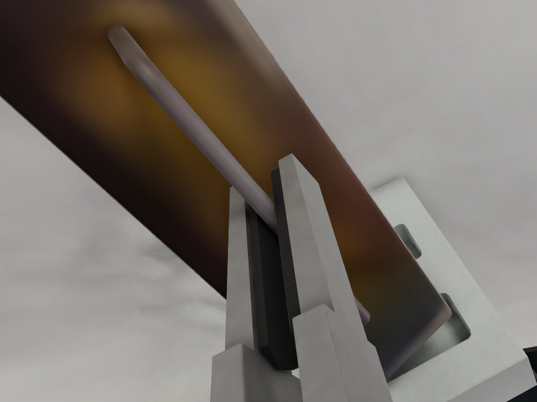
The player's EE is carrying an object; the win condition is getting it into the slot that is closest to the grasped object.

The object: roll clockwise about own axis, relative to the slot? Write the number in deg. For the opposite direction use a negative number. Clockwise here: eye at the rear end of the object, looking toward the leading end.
-14

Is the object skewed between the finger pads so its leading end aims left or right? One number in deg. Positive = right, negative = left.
-1

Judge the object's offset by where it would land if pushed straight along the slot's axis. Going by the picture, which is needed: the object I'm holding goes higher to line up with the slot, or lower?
higher

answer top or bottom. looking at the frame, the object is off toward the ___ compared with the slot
bottom

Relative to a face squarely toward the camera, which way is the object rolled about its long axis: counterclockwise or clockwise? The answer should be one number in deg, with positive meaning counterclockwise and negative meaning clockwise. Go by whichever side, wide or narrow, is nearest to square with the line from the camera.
-2

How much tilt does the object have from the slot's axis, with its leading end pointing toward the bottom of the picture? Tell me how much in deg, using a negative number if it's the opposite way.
4

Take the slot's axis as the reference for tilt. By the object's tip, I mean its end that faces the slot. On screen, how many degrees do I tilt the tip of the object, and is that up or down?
4°, up
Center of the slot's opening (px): (398, 345)
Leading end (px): (391, 348)
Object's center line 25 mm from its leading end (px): (365, 317)
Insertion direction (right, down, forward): [0.38, 0.70, 0.61]
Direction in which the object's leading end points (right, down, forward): [0.49, 0.70, 0.51]
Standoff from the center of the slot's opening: 11 mm
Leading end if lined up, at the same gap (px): (390, 334)
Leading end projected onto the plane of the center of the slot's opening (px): (399, 359)
